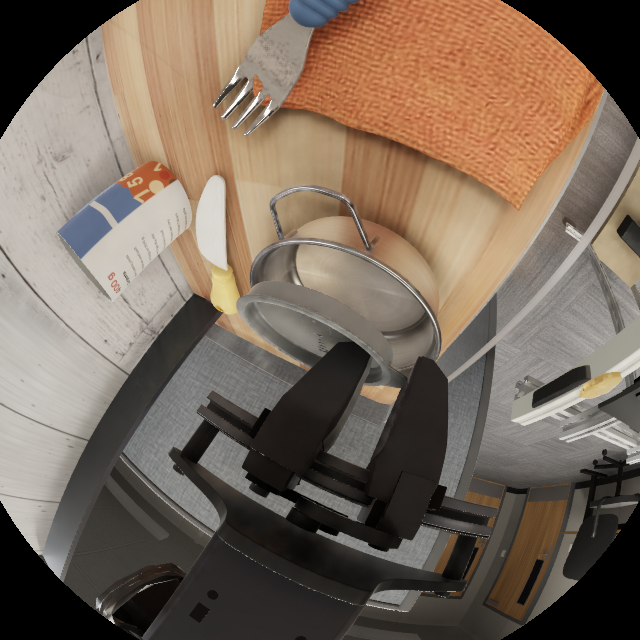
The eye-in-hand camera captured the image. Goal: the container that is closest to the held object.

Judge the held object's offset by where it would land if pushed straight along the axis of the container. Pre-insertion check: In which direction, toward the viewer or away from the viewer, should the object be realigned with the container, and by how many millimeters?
Away from the viewer, 15.6 mm
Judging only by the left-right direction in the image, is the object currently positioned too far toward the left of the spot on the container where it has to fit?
Yes
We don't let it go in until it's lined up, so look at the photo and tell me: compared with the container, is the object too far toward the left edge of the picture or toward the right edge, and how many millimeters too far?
Toward the left edge, 5.6 mm
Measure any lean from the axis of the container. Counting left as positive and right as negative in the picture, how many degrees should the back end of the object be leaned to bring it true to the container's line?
2.2°
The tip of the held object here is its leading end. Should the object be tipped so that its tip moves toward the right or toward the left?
Its tip should move toward the right.
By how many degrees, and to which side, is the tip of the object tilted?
2.2° to the left
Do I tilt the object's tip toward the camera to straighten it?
No.
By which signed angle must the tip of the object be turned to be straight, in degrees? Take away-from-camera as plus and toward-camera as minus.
+7.4°
